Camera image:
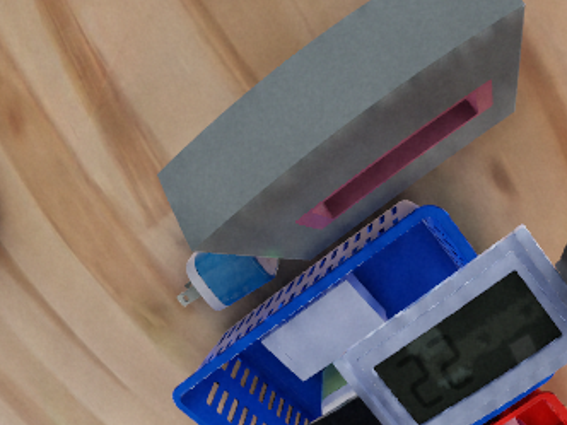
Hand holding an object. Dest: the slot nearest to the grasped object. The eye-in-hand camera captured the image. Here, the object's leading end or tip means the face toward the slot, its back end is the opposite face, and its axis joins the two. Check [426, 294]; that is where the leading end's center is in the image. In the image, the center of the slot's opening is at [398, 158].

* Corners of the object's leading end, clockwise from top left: [331, 363], [351, 345], [522, 222], [523, 226]
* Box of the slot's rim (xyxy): [310, 91, 478, 219]
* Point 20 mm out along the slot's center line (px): [433, 207]
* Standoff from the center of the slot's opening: 42.6 mm
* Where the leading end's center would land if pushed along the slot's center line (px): [335, 159]
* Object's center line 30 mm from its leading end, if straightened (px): [497, 391]
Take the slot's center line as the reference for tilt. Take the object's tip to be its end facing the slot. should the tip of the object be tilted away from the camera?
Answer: yes
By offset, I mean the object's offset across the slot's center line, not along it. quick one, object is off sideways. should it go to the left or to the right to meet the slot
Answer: to the right
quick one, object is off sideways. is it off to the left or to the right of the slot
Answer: to the left
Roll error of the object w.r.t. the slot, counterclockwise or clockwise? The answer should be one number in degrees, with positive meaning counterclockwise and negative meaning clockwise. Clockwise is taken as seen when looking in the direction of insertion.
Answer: 7
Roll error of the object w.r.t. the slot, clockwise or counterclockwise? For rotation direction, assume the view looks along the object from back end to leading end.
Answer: Counterclockwise
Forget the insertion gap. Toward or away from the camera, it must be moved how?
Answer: Away from the camera
